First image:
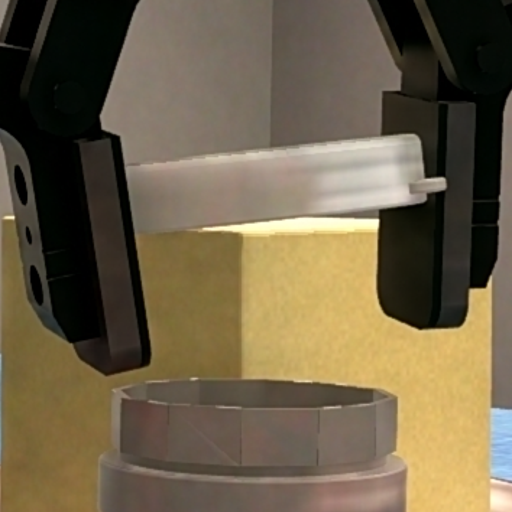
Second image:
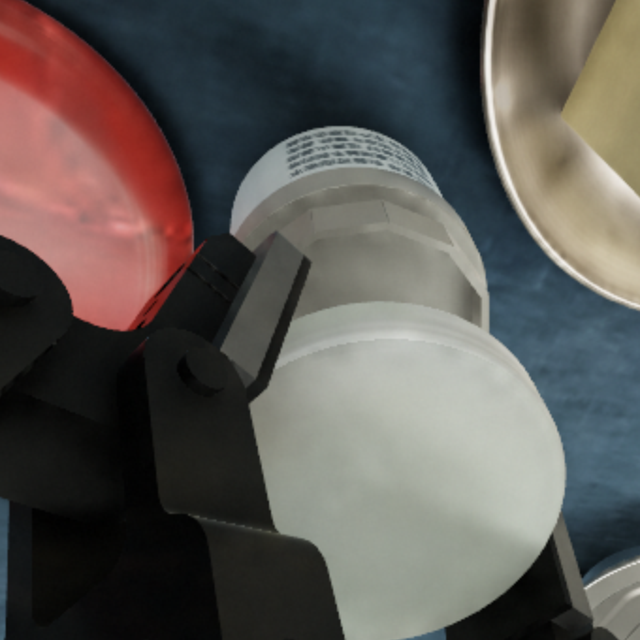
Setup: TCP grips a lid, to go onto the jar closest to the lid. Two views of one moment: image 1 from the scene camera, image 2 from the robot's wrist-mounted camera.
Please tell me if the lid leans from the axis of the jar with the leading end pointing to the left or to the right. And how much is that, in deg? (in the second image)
1.1 deg right

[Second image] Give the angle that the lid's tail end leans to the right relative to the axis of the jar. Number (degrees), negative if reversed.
-1.1

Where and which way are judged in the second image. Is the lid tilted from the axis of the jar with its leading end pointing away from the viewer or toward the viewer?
Away

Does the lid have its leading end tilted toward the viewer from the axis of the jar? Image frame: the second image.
No

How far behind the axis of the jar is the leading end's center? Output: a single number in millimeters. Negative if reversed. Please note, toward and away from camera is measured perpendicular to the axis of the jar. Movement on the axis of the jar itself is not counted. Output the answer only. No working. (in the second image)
2.0

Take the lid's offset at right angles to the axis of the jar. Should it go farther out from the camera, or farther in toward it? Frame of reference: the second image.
Farther in toward the camera, 2.0 mm.
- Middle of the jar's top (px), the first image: (253, 392)
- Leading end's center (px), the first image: (264, 218)
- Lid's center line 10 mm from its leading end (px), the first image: (257, 156)
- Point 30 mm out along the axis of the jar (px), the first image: (257, 207)
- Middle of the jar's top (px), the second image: (365, 341)
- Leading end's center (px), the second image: (373, 462)
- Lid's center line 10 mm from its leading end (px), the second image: (380, 505)
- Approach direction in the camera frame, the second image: [-0.18, -0.57, 0.80]
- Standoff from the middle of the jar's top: 28.4 mm
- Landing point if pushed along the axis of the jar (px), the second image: (351, 354)
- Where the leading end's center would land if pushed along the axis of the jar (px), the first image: (260, 394)

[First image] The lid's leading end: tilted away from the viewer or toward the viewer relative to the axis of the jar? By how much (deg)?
0.9 deg toward
